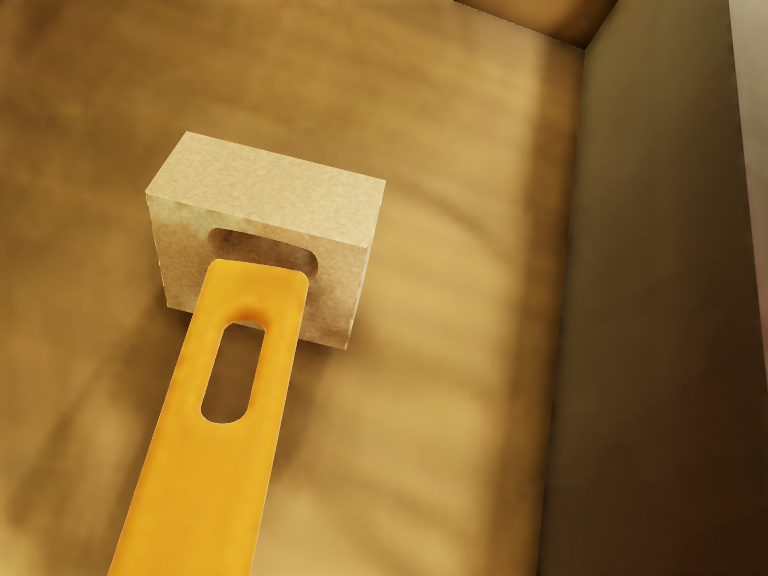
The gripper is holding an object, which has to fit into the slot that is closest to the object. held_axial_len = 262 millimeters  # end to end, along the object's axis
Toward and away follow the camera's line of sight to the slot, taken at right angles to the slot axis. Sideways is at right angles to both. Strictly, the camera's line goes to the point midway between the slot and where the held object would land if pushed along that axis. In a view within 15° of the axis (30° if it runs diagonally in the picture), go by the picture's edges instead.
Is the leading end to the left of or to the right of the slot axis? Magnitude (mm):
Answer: right, 0.9 mm

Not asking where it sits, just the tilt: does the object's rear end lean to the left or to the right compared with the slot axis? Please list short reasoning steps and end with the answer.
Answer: Leading end at [260, 269]
50 mm back along its center line: [205, 473]
If it were straight, that would be at [171, 477]
The difference has a component of 29.2 px to the right
At about 5.97 px/mm, that's 29.2 / 5.97 = 4.9 mm
Its rear end leans asin(4.9 / 50) = 6° that way, so its leading end points to the left
Answer: right

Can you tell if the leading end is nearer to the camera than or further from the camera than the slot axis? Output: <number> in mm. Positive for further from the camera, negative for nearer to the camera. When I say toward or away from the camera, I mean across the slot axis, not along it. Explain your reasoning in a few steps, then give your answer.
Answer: Leading end at [260, 269], slot at [262, 254]
Gap along the axis ≈ 10.3 mm
Pushed straight in, it lands at [273, 238]
Its miss has a component of 18.8 px nearer to the camera
Scale that way ≈ 2.66 px/mm
Offset = 18.8 / 2.66 = 7.1 mm
Answer: -7.1

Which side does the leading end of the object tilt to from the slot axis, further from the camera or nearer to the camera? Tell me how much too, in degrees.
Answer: further, 6 degrees

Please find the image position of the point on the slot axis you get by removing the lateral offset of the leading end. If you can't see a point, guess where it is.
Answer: [249, 285]

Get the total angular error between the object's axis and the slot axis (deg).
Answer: 8 degrees
